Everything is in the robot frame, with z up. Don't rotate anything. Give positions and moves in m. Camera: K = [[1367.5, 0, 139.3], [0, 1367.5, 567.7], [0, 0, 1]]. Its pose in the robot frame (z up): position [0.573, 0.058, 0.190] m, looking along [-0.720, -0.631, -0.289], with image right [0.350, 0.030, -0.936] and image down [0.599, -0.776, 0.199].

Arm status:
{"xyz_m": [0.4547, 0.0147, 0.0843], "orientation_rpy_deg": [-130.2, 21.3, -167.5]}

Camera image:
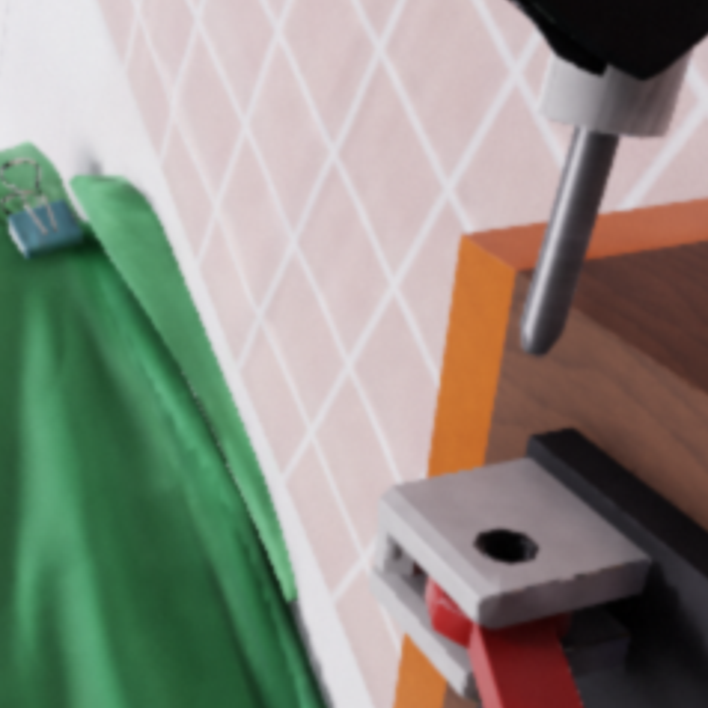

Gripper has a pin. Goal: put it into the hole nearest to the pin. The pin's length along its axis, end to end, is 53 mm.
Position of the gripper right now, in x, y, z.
[0.4547, 0.0147, 0.0843]
